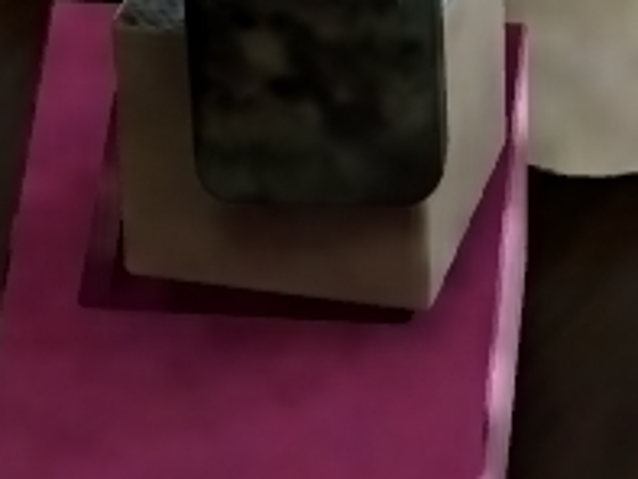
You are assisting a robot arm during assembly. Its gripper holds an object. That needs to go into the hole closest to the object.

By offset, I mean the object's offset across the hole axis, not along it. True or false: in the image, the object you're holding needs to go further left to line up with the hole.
True
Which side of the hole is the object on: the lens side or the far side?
the lens side
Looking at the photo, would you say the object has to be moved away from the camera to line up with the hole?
Yes
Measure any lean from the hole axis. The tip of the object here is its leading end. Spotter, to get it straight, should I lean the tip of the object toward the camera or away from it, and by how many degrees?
Away from the camera, 10°
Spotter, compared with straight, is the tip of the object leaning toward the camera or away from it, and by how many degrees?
Toward the camera, 10°
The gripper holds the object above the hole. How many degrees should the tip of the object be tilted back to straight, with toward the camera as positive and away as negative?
-10°
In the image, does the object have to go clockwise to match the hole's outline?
No.
